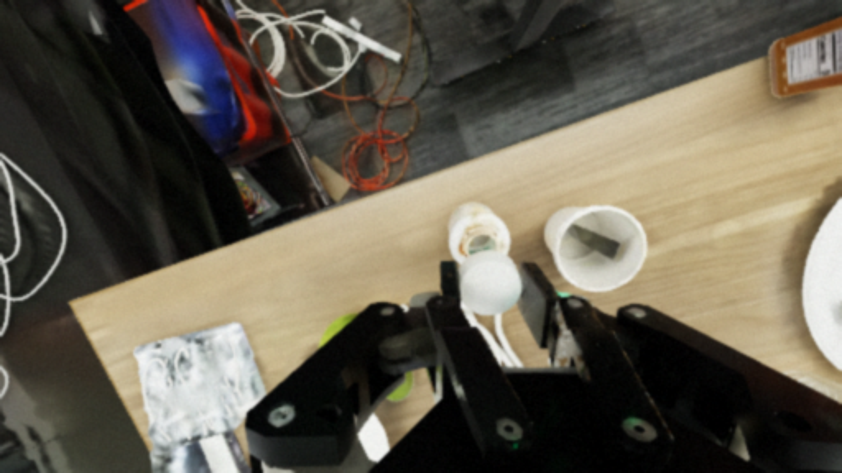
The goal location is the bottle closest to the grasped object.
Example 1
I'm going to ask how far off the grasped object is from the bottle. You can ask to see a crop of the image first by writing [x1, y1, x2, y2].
[400, 170, 570, 340]
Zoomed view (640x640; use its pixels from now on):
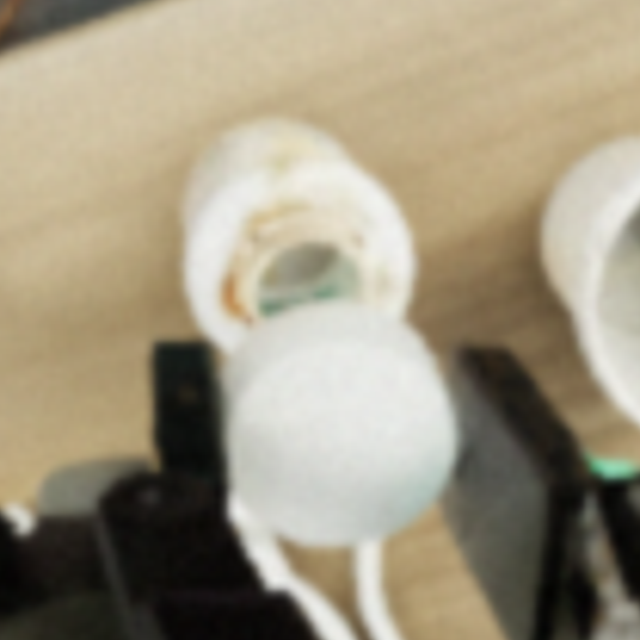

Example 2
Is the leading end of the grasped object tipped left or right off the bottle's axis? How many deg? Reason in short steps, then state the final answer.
Leading end at [326, 402]
10 mm back along its center line: [338, 445]
If it were straight, that would be at [335, 429]
The difference has a component of 4.3 px right
At about 8.9 px/mm, that's 4.3 / 8.9 = 0.5 mm
Its rear end leans asin(0.5 / 10) = 3° that way, so its leading end points left
So: left, 3°

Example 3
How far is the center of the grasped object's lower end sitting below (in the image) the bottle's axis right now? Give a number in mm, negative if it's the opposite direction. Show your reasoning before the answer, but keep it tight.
Leading end at [326, 402], bottle at [310, 297]
Gap along the axis ≈ 71.7 mm
Pushed straight on, it lands at [283, 274]
Its miss has a component of 23.2 px up in the image
Scale that way ≈ 5.77 px/mm
Offset = 23.2 / 5.77 = 4.0 mm
So: -4.0

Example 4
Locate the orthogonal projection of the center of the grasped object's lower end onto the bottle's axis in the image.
[364, 435]
